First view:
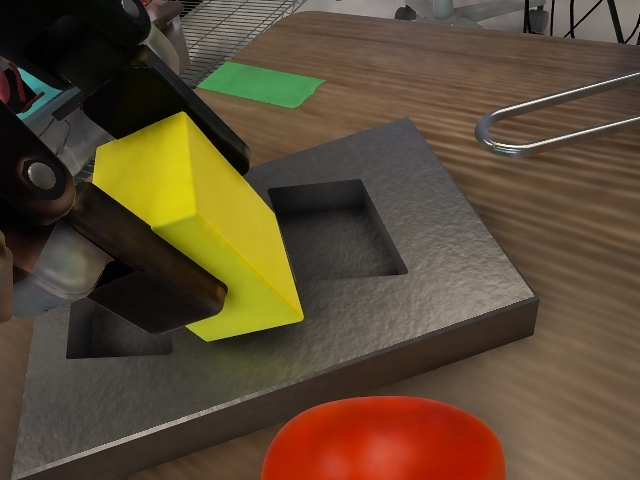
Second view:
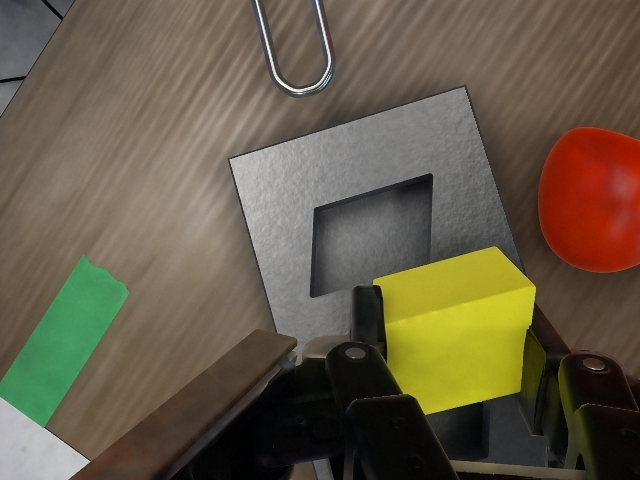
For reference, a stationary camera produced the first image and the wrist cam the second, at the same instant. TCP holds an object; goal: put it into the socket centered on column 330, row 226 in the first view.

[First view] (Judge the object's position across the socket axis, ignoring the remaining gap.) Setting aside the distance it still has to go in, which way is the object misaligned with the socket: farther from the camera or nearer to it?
Nearer
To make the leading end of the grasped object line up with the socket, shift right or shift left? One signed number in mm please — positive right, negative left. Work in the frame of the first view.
26.9
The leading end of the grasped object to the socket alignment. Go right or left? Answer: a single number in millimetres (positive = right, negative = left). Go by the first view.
26.9
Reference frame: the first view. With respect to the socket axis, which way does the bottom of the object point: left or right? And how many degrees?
Right, 16.8 degrees
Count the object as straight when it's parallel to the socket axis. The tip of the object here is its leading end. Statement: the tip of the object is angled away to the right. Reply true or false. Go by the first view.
true
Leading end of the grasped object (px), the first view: (243, 274)
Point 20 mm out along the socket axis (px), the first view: (316, 174)
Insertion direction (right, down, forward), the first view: [0.19, 0.67, 0.72]
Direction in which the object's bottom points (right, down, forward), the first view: [0.47, 0.57, 0.67]
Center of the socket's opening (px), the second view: (371, 235)
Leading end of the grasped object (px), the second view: (430, 305)
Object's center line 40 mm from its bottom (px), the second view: (451, 359)
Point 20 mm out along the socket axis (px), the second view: (370, 230)
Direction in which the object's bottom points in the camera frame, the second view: [0.05, -0.23, 0.97]
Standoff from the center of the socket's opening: 4.9 mm
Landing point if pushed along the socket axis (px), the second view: (429, 304)
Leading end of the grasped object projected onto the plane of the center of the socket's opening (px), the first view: (248, 286)
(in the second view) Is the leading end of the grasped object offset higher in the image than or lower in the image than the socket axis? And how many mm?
Lower, 22.4 mm
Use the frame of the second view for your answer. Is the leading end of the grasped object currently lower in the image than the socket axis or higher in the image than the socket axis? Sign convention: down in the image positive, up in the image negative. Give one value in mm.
22.4
